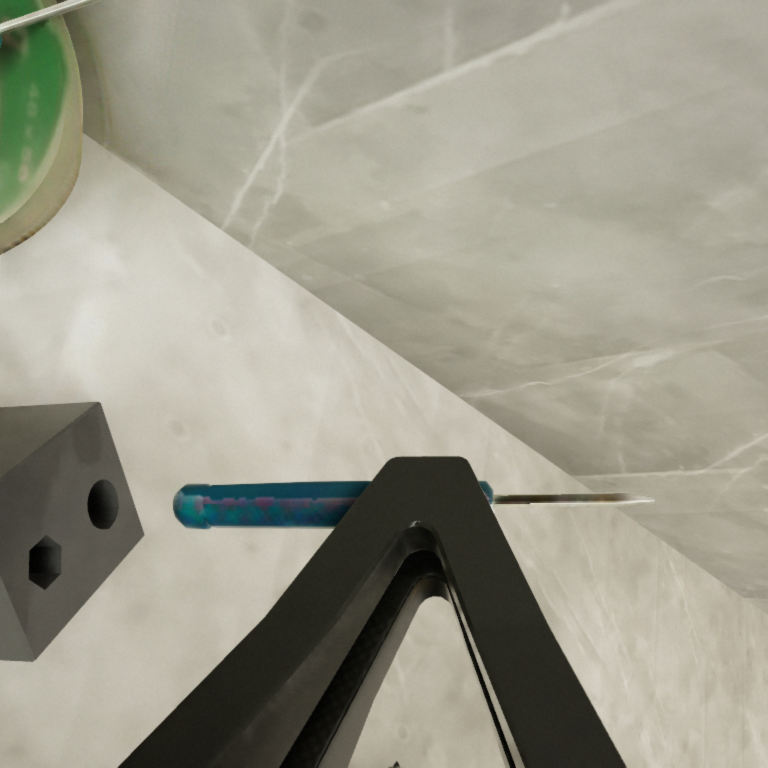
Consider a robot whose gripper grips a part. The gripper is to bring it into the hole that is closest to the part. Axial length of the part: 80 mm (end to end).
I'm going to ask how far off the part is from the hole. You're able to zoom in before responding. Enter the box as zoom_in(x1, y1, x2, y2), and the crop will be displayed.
zoom_in(50, 400, 380, 730)
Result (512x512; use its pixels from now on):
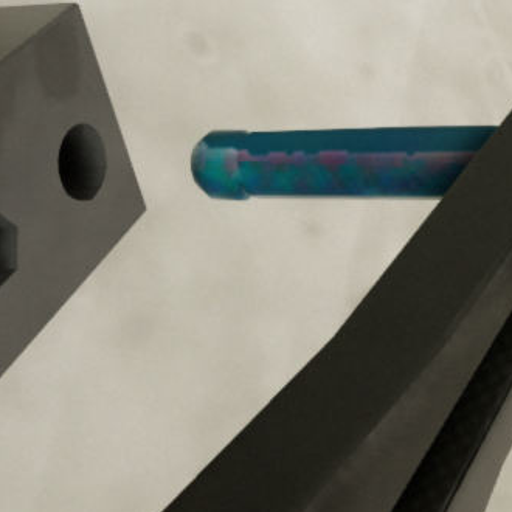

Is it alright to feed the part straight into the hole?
Not yet. Tilt the part's back end 5 degrees nearer to the camera, pivoting on its leading end. Then slide it straight in.

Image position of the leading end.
(197, 164)

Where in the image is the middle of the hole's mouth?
(82, 162)

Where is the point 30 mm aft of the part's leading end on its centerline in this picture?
(454, 161)

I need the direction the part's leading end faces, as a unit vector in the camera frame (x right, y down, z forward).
[-0.98, 0.04, 0.20]

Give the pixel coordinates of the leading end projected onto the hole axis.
(198, 160)

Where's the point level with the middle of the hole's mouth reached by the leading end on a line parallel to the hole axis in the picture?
(82, 166)

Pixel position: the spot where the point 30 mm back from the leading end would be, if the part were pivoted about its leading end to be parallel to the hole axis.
(446, 160)
